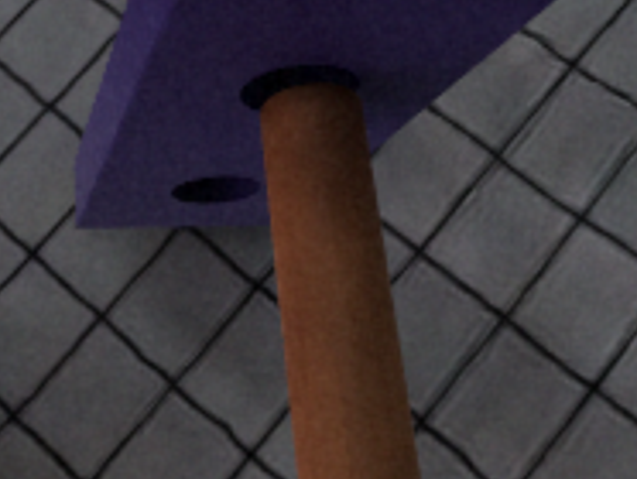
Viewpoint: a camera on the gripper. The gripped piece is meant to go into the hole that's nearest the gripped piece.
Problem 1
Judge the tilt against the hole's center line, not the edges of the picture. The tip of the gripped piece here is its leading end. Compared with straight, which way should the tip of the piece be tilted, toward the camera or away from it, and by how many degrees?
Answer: Toward the camera, 6°
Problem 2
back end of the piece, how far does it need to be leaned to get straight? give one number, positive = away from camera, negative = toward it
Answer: +6°
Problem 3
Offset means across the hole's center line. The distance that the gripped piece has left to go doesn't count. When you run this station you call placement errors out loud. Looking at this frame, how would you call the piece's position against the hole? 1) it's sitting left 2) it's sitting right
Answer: 2
